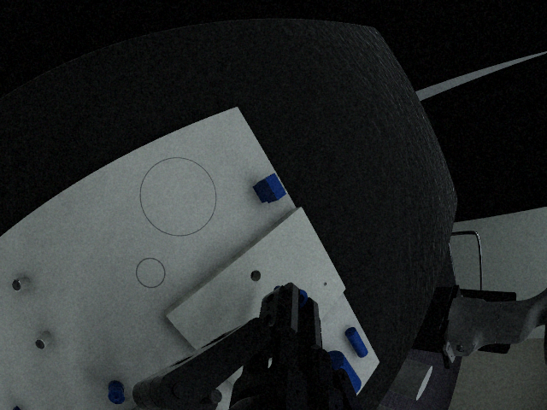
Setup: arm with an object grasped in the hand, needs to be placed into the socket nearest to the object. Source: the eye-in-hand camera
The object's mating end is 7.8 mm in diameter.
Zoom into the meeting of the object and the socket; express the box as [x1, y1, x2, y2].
[220, 250, 320, 350]
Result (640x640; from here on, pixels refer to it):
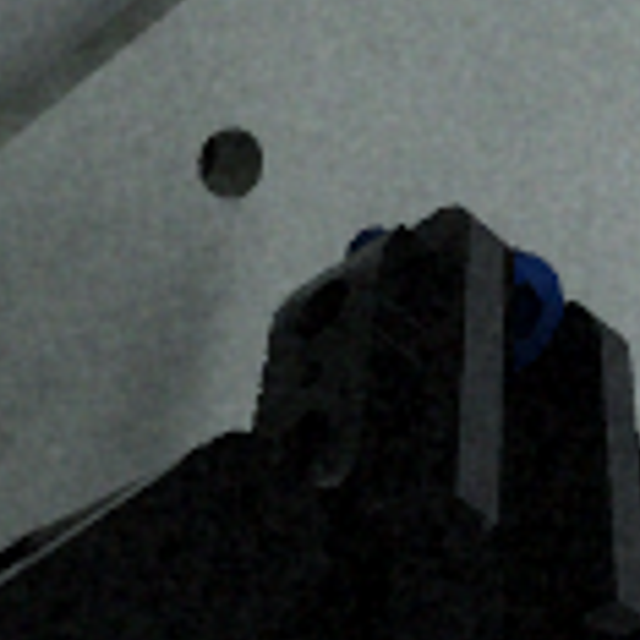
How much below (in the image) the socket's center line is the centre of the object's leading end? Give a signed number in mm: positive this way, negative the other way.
+7.9
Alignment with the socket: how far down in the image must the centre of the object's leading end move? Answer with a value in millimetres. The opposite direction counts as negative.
-7.9
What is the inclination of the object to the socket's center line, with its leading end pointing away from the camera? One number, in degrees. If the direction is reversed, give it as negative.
+1.1
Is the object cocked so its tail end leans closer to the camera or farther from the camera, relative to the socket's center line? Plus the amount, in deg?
1.1° closer
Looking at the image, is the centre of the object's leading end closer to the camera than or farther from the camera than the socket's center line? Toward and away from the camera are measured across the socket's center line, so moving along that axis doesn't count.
Farther
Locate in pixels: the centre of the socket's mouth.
(232, 163)
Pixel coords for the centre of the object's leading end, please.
(371, 258)
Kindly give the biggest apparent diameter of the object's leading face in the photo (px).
68
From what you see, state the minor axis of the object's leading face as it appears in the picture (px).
56
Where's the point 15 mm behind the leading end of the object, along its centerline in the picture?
(448, 288)
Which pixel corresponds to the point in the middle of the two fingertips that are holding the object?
(467, 362)
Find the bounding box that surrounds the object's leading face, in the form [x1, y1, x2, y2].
[341, 225, 400, 291]
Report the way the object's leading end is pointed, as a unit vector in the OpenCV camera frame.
[-0.52, 0.08, 0.85]
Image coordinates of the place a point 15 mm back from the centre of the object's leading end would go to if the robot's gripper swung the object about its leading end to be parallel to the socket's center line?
(453, 275)
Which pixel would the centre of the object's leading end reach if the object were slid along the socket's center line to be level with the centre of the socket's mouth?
(259, 232)
